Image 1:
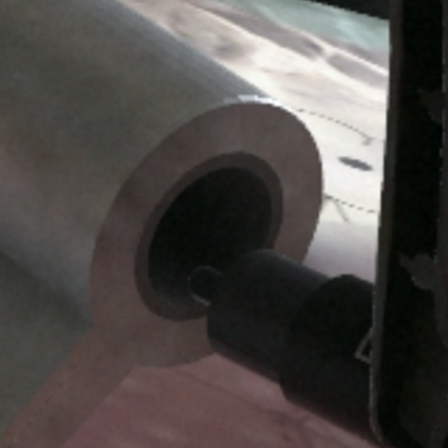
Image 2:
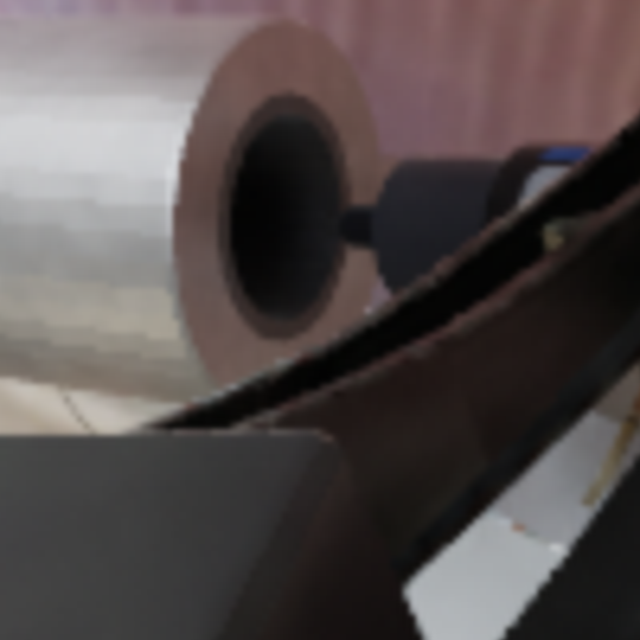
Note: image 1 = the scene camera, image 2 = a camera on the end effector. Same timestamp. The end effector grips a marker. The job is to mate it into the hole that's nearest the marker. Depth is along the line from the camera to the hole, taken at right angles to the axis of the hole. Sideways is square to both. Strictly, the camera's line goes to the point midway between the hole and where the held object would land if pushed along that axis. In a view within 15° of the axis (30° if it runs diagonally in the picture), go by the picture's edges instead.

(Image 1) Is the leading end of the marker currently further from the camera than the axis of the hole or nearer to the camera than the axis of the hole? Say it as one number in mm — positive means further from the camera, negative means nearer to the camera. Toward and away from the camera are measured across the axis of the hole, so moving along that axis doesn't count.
-1.2

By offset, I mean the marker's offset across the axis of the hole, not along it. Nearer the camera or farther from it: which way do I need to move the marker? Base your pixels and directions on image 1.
Farther from it.

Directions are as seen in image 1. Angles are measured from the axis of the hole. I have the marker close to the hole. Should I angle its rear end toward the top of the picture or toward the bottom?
Bottom

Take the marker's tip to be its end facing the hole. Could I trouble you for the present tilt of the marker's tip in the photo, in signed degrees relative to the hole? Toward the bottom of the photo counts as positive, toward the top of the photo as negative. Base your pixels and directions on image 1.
+8.9°

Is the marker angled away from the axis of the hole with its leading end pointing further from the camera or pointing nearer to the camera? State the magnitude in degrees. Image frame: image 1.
1.6° nearer

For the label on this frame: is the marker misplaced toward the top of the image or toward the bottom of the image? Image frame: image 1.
Bottom

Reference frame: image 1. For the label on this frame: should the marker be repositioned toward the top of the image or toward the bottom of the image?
Top

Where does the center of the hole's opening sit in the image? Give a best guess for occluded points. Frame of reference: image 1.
(211, 238)

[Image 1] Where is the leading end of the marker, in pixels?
(192, 278)

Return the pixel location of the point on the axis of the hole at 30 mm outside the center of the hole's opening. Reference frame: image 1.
(411, 383)

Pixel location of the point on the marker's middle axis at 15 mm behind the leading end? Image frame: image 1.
(303, 331)

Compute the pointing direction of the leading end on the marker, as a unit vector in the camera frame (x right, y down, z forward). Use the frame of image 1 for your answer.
[-0.75, -0.34, 0.57]

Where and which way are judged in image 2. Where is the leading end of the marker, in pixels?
(342, 225)

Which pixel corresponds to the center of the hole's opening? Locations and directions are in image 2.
(288, 217)

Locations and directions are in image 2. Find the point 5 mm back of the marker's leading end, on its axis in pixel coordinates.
(392, 228)

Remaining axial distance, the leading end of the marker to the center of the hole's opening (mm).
2.2 mm

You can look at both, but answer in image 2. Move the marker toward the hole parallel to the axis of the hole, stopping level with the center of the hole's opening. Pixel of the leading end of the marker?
(318, 224)

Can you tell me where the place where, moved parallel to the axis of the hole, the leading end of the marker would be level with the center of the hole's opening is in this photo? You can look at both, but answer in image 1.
(179, 268)

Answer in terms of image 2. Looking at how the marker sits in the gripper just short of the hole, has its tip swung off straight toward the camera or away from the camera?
Its tip has swung 9.0° away from the camera.
